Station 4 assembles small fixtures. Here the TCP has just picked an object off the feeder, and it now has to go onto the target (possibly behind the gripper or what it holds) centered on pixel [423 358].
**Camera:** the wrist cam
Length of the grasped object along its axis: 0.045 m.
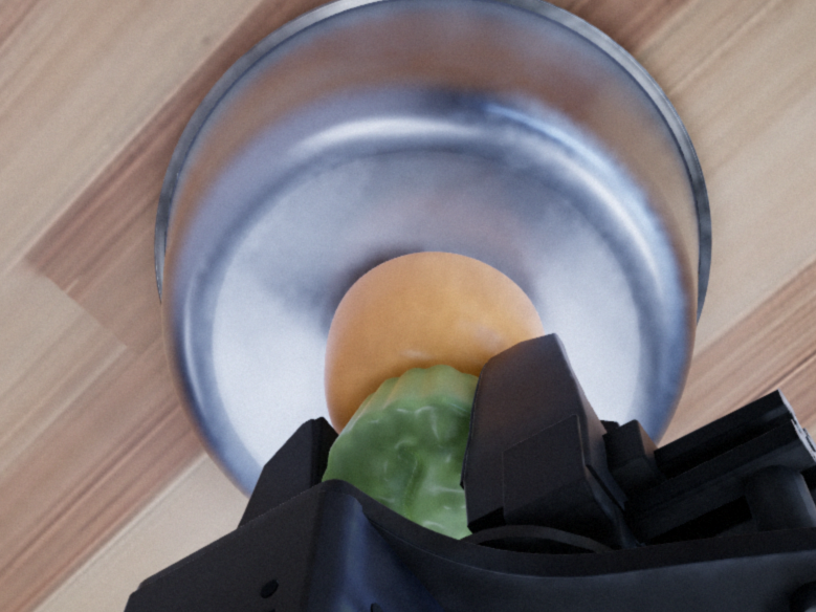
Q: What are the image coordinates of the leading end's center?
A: [436, 343]
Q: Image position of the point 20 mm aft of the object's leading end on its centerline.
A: [435, 409]
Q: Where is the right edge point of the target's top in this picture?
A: [666, 371]
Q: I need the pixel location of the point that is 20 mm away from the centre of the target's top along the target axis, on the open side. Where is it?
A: [420, 409]
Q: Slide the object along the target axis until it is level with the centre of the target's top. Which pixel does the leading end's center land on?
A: [437, 334]
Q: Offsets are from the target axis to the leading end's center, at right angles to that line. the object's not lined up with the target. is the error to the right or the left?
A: to the right
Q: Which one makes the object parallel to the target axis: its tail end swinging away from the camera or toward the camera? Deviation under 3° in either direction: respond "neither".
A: toward
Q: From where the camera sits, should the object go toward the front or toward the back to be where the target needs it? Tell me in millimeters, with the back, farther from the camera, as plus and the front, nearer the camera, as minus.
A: +4.7 mm
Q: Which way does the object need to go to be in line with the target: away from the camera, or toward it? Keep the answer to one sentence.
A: It needs to go away from the camera.
